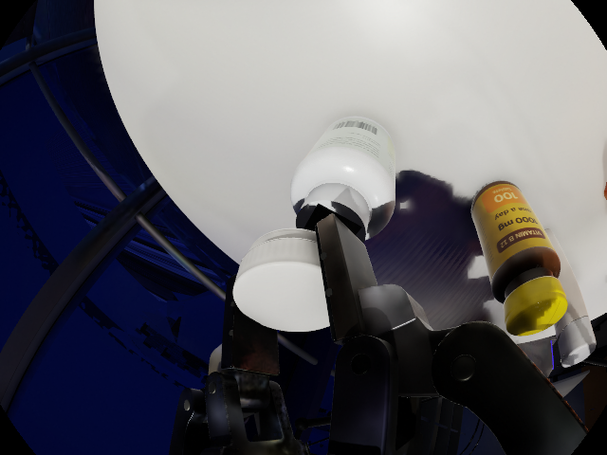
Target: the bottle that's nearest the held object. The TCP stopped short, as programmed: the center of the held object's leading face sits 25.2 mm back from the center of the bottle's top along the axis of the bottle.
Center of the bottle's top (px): (329,230)
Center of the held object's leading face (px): (295,266)
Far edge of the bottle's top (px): (320,252)
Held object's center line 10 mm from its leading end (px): (293,288)
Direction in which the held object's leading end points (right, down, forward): [0.03, -0.61, 0.79]
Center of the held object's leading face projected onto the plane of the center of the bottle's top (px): (314,224)
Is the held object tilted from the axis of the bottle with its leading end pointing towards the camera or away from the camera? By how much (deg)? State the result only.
8° away
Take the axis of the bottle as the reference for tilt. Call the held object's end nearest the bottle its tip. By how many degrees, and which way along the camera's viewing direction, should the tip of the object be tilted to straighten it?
8° toward the camera
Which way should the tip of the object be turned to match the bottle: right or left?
Right
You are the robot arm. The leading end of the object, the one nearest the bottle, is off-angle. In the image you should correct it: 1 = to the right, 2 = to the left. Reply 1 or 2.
1
